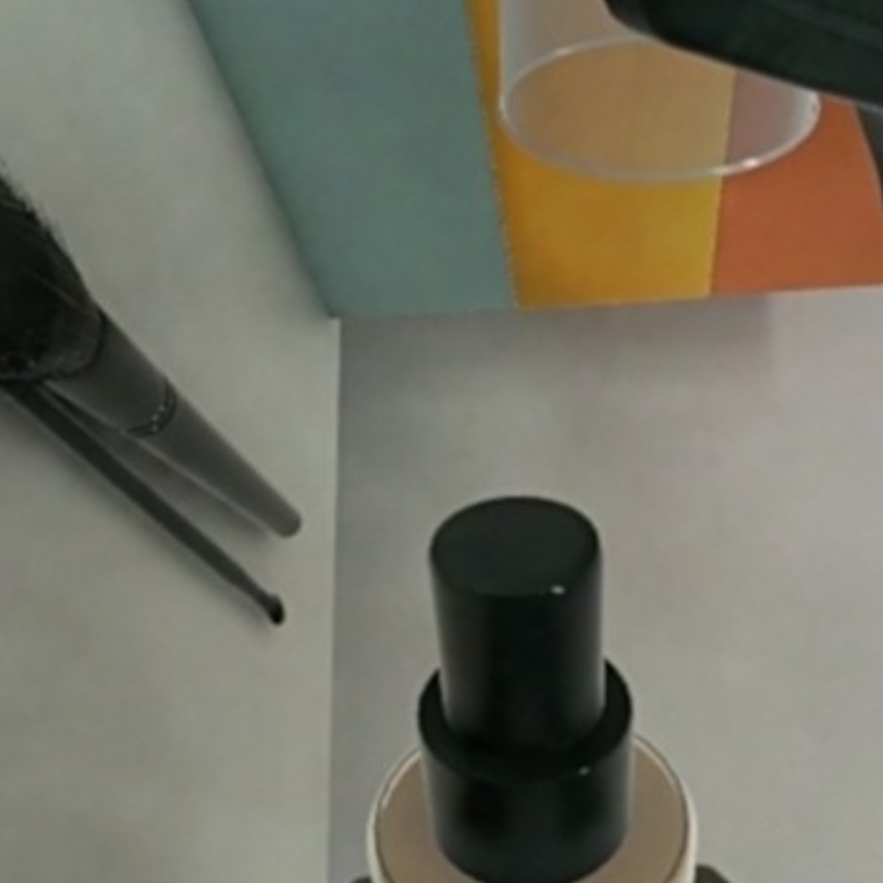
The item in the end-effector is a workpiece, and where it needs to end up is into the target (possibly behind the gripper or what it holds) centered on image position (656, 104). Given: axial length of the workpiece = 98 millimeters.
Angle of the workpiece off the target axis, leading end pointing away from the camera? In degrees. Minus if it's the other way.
+8.2
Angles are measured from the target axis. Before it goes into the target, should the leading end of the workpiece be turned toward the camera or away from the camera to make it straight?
toward
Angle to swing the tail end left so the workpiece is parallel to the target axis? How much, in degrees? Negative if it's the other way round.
+0.5
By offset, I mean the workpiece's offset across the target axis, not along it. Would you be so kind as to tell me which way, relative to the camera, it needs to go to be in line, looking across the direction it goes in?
Away from the camera
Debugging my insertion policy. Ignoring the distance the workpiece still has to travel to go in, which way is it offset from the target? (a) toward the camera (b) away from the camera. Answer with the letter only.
a
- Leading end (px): (514, 538)
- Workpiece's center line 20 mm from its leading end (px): (523, 699)
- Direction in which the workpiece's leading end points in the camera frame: [-0.03, -0.74, -0.67]
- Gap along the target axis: 34 mm
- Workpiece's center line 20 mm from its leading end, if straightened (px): (523, 678)
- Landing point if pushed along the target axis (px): (491, 166)
